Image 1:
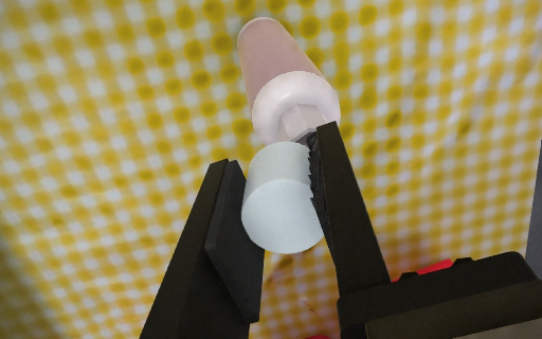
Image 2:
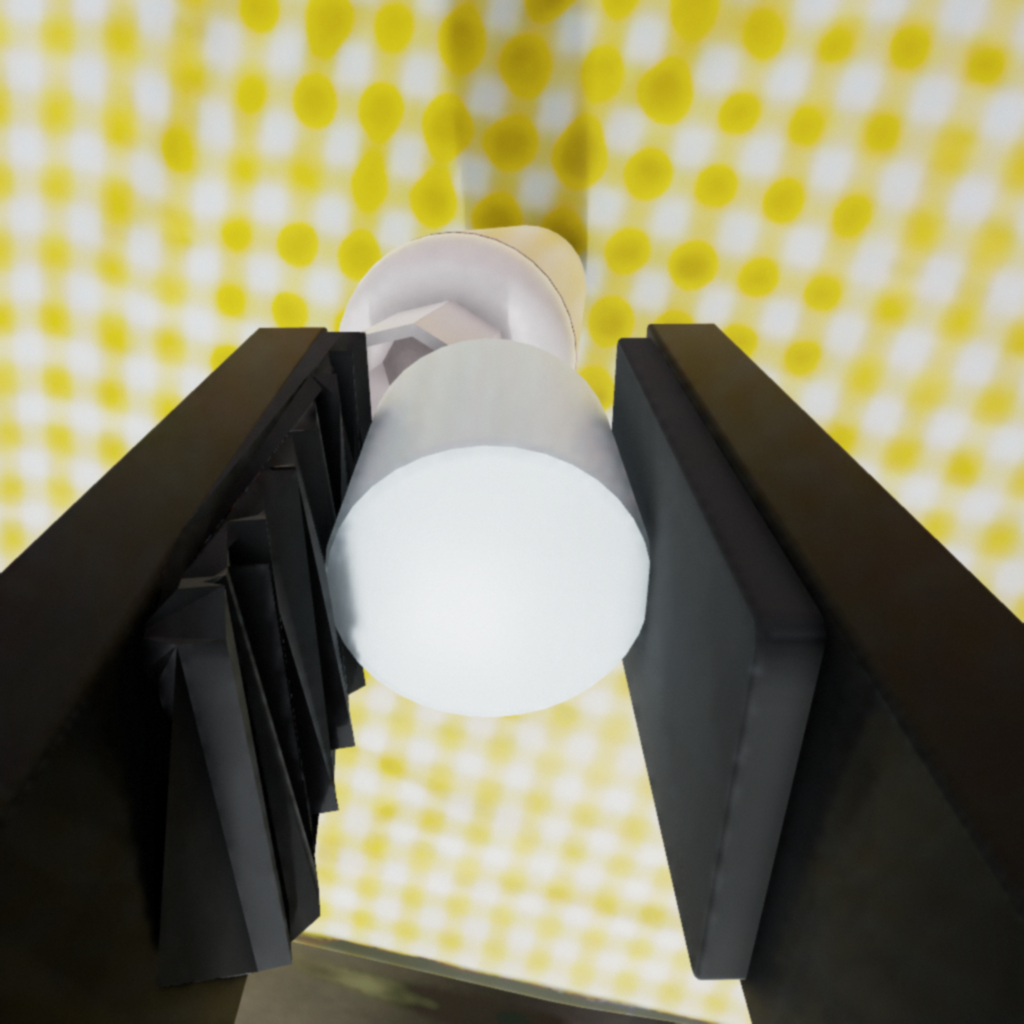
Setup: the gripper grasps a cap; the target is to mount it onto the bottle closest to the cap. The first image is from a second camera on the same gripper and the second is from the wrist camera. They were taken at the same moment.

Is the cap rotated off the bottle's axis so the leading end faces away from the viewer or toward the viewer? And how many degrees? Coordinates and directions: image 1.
away, 7 degrees
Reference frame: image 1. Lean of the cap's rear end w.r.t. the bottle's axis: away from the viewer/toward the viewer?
toward
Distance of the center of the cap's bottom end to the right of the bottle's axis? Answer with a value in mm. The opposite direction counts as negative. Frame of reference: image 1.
-11.8
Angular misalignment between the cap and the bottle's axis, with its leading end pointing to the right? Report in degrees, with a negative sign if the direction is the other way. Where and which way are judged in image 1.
8
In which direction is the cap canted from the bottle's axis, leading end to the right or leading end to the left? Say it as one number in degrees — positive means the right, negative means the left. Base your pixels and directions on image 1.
8
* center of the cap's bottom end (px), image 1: (286, 175)
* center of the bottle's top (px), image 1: (313, 152)
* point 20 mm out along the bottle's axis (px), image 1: (327, 183)
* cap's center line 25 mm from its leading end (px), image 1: (285, 217)
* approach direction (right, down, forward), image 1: [-0.13, -0.51, 0.85]
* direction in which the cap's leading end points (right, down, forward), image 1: [0.03, -0.47, 0.88]
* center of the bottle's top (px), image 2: (403, 412)
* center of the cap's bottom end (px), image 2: (490, 457)
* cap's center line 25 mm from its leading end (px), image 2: (489, 589)
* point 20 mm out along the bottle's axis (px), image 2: (352, 465)
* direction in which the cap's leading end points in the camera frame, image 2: [-0.02, -0.48, 0.88]
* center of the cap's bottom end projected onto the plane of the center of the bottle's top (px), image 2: (502, 431)
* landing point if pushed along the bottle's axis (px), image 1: (281, 161)
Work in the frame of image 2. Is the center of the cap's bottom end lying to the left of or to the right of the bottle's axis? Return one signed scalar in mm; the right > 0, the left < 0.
11.8
